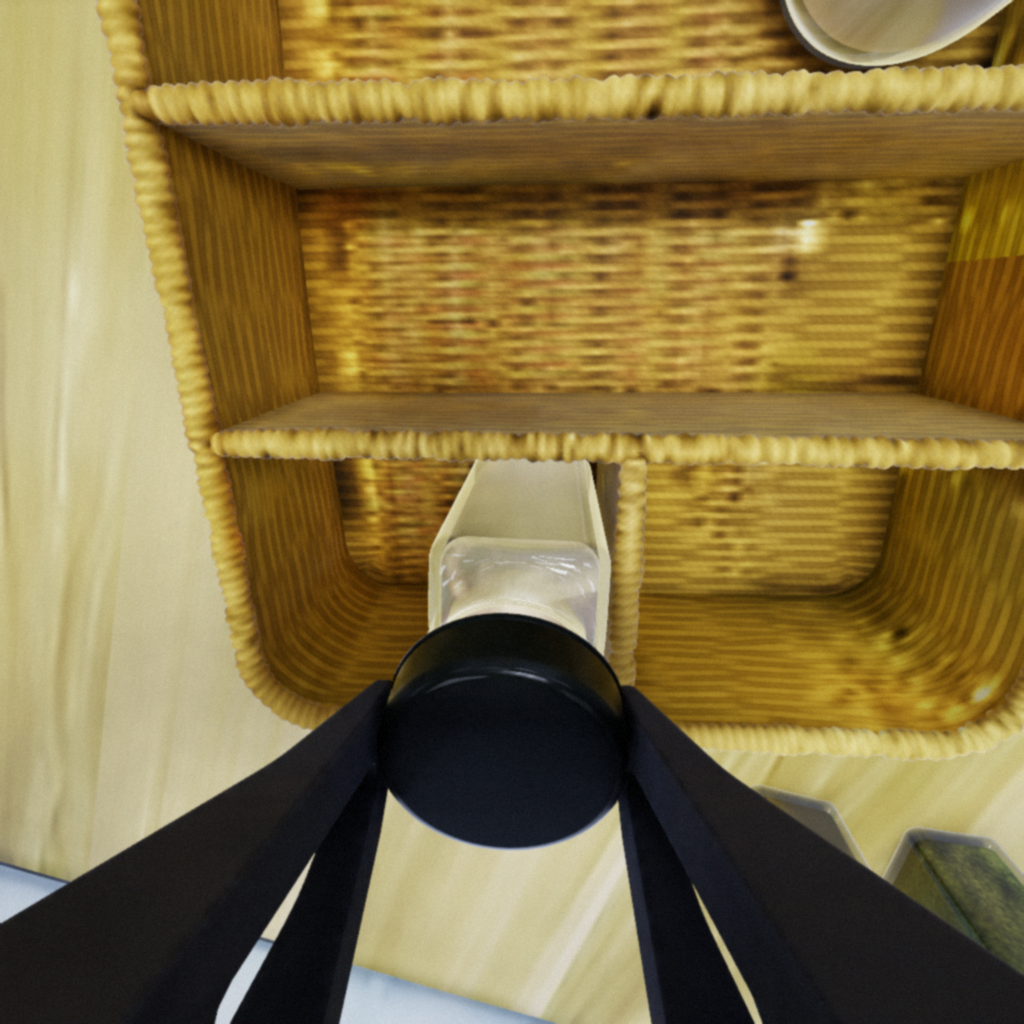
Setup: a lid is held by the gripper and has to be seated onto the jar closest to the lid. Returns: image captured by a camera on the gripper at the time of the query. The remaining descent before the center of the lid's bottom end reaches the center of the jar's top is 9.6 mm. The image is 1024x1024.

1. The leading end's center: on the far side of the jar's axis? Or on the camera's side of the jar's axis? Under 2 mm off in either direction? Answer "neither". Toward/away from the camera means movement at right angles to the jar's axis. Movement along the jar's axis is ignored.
neither

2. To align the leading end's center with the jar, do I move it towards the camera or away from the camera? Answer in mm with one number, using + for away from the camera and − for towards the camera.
0

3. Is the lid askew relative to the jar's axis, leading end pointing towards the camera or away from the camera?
Towards

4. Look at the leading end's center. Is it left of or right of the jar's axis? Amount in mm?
0 mm

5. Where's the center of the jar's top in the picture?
[511, 677]

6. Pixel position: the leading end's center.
[506, 709]

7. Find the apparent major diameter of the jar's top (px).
186 px

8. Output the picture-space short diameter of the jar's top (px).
155 px

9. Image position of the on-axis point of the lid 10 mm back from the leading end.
[502, 752]

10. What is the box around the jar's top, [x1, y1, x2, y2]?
[419, 595, 603, 750]

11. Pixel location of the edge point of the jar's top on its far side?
[502, 751]

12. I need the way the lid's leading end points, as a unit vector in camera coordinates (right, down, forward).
[0.07, -0.41, 0.91]

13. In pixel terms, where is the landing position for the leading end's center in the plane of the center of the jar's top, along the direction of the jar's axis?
[510, 678]
